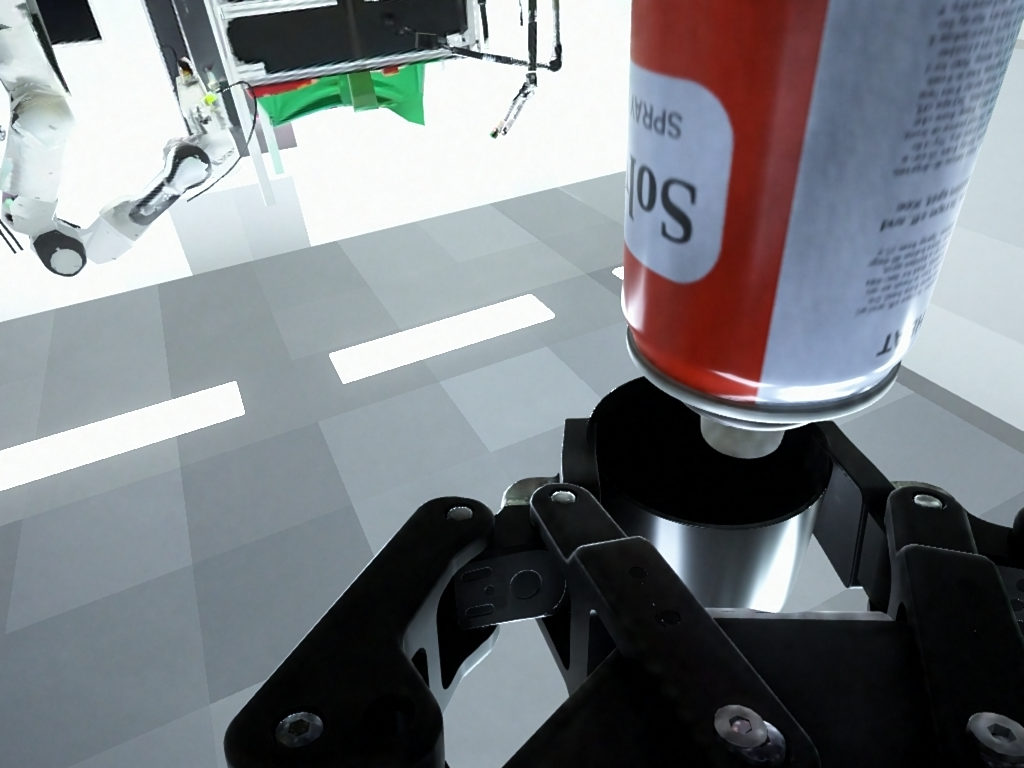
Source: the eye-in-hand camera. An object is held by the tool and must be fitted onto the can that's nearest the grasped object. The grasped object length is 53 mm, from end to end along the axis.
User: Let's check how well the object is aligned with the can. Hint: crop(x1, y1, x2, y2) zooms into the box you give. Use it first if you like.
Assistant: crop(490, 310, 840, 660)
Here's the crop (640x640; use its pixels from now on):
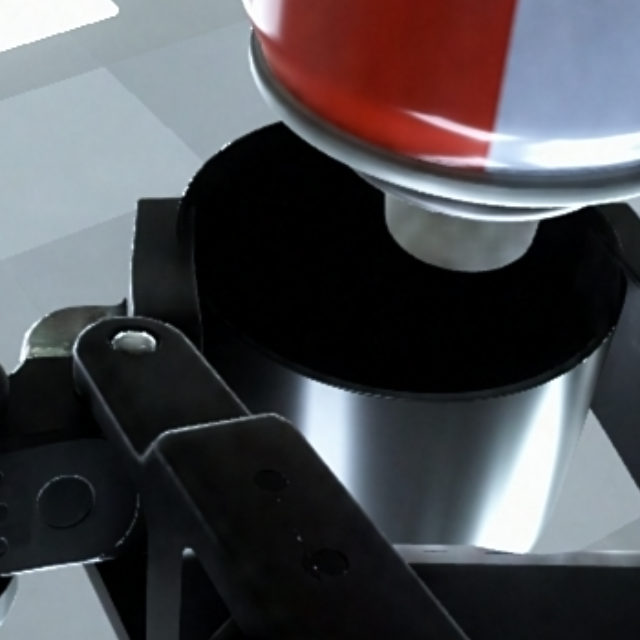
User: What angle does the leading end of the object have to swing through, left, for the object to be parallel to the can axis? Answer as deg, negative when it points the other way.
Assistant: 1
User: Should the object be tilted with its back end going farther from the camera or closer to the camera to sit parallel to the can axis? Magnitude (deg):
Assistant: 0°
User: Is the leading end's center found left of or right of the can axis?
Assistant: Left
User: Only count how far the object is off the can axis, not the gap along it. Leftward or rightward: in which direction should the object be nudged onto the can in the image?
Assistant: Rightward
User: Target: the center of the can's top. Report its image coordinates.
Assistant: (457, 228)
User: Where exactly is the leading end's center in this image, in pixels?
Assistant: (393, 233)
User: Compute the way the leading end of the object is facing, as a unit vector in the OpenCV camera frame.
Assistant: [-0.05, -0.80, -0.59]
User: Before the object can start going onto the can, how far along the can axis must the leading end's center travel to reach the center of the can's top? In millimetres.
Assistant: 2.3 mm
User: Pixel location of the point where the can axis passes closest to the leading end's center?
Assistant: (455, 243)
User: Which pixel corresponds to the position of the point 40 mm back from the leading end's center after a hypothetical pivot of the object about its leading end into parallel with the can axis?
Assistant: (364, 451)
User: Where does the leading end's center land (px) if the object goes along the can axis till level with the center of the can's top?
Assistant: (395, 218)
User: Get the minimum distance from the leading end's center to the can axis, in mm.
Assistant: 7.2 mm
